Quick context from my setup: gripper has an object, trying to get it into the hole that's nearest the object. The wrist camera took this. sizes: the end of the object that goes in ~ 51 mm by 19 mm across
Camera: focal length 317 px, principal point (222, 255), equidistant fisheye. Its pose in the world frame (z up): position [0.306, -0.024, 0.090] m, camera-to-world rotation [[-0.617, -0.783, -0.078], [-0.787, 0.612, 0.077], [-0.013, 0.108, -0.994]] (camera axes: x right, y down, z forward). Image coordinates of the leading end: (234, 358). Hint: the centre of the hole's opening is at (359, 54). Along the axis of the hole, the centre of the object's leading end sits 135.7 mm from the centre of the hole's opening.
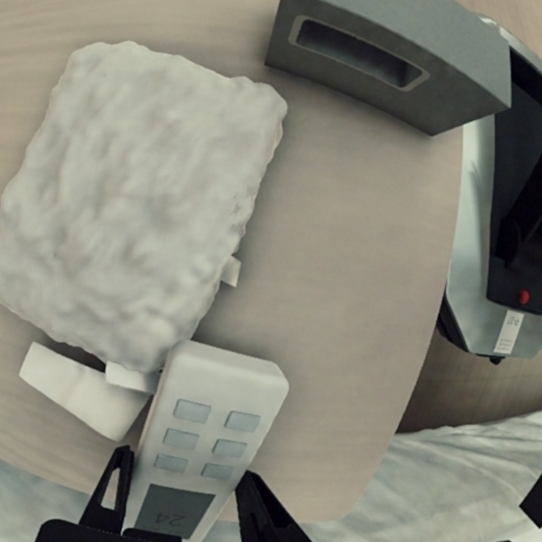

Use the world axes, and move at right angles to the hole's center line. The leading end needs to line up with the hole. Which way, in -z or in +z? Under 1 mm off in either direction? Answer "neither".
+z
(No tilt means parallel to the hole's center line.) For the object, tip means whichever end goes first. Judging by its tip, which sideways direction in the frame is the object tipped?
Right
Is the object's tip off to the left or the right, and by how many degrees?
The right, 2°
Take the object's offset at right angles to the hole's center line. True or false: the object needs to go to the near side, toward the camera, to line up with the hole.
True
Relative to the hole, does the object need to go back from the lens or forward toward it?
Forward toward the lens, 5 mm.
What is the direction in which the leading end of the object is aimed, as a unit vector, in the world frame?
[0.54, -0.84, -0.02]
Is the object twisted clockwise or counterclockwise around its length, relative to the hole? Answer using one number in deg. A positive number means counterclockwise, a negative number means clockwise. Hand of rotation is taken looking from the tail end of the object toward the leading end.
-8
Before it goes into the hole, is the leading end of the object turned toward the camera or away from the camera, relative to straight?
away
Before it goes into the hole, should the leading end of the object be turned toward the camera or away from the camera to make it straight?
toward
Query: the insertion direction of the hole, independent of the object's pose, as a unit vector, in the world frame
[0.57, -0.82, 0.00]
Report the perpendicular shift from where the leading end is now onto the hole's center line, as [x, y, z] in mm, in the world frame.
[-9.2, -6.3, 8.0]
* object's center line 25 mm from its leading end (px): (214, 406)
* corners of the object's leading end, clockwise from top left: (179, 335), (277, 361), (290, 380), (179, 353)
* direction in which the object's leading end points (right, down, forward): [0.34, -0.94, -0.09]
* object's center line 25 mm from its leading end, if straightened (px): (216, 406)
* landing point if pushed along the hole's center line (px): (328, 53)
